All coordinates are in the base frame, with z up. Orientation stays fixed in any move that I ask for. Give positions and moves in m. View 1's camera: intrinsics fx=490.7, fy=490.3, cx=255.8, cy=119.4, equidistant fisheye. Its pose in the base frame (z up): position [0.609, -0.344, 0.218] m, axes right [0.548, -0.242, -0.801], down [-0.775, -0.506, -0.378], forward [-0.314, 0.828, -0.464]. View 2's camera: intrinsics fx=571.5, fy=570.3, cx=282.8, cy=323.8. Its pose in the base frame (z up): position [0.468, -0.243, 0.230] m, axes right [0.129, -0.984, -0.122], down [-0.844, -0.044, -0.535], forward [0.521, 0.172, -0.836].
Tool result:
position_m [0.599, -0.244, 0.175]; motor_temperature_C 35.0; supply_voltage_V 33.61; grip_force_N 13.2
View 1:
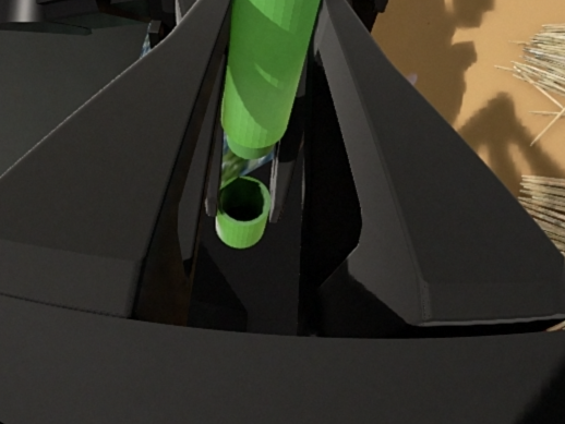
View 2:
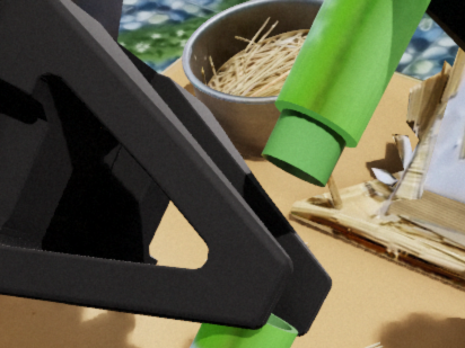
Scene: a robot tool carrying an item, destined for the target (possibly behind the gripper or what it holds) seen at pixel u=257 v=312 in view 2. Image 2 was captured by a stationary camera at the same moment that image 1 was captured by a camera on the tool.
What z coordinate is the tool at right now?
0.175 m

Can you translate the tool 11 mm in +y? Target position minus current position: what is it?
[0.000, 0.011, 0.000]
